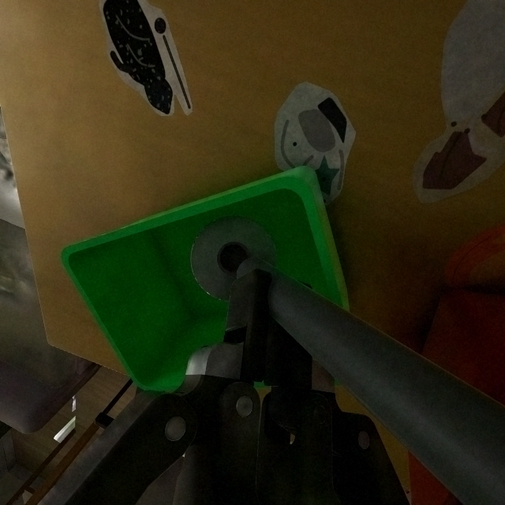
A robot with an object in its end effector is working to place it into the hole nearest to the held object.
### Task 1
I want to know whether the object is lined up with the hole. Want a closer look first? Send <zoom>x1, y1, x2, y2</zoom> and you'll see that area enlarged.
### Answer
<zoom>210, 190, 350, 330</zoom>
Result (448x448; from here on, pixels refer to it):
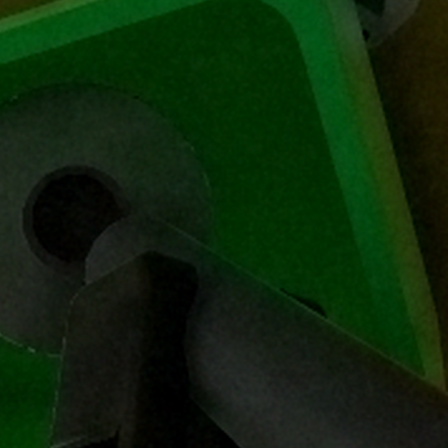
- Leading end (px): (132, 265)
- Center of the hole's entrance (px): (77, 220)
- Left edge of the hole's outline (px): (21, 220)
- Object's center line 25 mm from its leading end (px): (208, 324)
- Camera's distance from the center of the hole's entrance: 13.8 cm
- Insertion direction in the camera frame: [-0.07, 0.01, 1.00]
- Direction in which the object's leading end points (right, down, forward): [-0.37, -0.22, 0.90]
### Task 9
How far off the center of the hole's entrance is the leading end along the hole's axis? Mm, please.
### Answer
Unclear when looking along the axis: roughly 2 to 17 mm. A look from the side would help.
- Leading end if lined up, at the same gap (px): (77, 220)
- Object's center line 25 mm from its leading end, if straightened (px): (147, 278)
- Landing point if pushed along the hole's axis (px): (129, 262)
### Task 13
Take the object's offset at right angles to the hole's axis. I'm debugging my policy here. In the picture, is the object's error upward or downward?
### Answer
Downward
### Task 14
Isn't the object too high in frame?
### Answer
No
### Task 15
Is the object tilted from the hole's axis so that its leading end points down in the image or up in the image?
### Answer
Up
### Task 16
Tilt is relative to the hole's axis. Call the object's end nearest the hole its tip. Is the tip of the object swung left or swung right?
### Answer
It's swung left.
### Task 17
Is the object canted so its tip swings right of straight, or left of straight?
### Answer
Left
